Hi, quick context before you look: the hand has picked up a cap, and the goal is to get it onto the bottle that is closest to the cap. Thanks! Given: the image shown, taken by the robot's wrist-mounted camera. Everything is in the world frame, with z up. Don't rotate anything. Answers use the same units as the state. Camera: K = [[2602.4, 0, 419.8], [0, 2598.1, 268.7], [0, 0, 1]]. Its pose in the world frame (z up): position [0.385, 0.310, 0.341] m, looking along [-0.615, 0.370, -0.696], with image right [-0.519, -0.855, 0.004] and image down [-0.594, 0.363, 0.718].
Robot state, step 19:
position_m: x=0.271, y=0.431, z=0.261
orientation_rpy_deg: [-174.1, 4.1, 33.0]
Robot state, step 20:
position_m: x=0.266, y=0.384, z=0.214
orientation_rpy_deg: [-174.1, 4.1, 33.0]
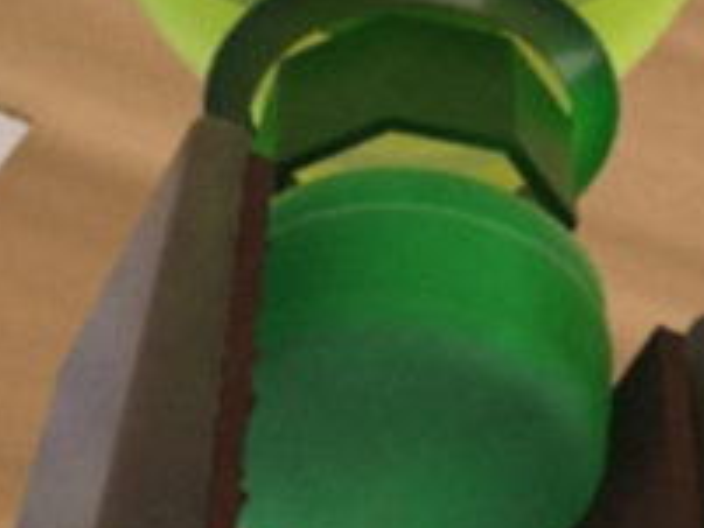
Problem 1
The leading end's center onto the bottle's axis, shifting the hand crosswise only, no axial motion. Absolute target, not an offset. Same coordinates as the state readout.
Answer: x=0.268, y=0.383, z=0.214
